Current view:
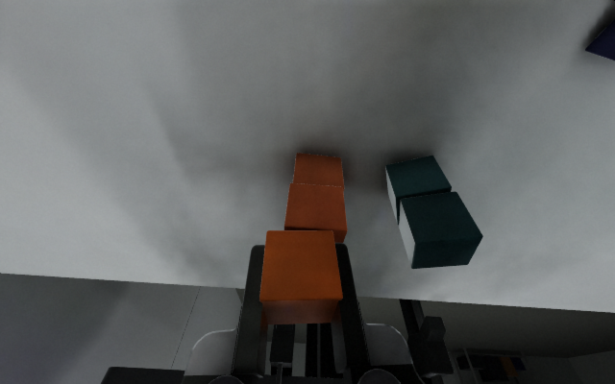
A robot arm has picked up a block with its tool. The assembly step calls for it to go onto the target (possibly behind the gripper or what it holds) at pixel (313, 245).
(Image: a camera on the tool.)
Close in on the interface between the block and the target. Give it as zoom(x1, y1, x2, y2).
zoom(180, 170, 370, 360)
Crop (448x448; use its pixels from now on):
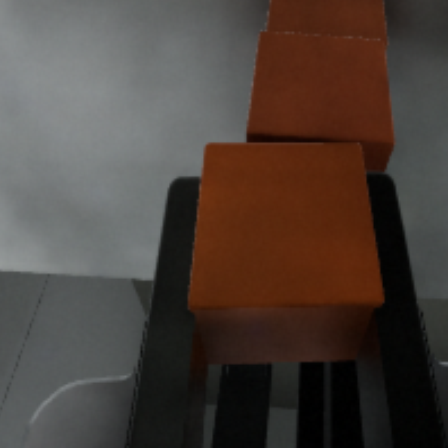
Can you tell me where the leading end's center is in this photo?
(281, 182)
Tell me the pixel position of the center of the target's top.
(314, 178)
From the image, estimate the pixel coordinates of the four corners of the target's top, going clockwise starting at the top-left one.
(244, 133), (397, 143), (371, 215), (245, 207)
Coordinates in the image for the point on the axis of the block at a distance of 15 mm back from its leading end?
(283, 265)
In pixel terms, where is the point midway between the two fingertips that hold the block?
(282, 201)
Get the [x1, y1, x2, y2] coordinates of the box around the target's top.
[244, 133, 397, 215]
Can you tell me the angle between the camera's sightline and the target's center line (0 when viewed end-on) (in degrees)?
60°
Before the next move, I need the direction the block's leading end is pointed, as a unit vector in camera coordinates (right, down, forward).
[-0.05, -0.70, 0.71]
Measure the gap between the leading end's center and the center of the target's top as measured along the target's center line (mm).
3 mm
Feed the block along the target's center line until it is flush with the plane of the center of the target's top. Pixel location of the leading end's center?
(282, 169)
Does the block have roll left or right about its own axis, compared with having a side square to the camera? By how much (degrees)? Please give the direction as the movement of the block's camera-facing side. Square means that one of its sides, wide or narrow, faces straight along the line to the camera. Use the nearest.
right, 3°
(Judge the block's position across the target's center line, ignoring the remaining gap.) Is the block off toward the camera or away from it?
toward
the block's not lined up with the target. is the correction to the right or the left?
to the right
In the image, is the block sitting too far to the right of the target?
No
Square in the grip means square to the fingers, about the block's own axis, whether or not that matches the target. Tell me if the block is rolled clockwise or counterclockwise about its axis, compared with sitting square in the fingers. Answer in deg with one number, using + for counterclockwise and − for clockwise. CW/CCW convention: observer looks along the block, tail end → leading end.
-1
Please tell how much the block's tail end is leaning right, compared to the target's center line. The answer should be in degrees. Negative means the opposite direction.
5
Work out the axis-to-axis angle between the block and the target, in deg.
5°
